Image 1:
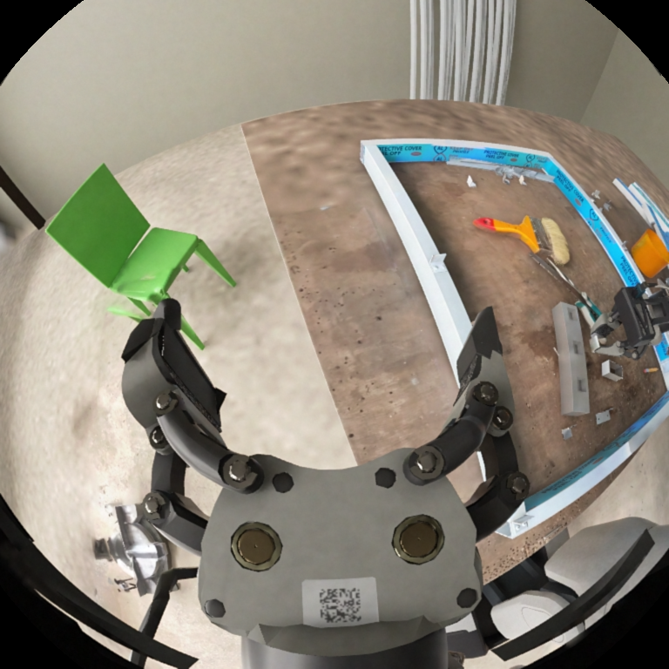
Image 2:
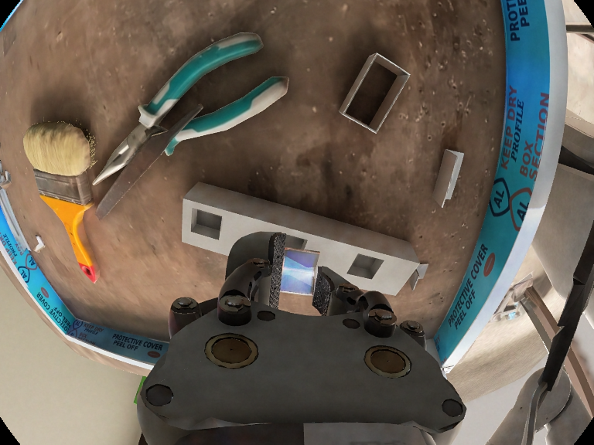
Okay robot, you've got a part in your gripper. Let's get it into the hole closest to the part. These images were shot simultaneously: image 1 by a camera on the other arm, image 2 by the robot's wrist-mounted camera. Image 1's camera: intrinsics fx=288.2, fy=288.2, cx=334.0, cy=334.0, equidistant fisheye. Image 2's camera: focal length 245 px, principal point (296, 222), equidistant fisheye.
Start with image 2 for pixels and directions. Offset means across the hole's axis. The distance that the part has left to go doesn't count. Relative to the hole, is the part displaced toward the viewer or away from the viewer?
Toward the viewer

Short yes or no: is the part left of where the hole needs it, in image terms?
No

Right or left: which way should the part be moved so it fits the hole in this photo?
left

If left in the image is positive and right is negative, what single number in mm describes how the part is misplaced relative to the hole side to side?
-9.0 mm

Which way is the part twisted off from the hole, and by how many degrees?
Counterclockwise, 8°

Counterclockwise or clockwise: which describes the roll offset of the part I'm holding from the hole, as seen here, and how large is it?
Counterclockwise, 8°.
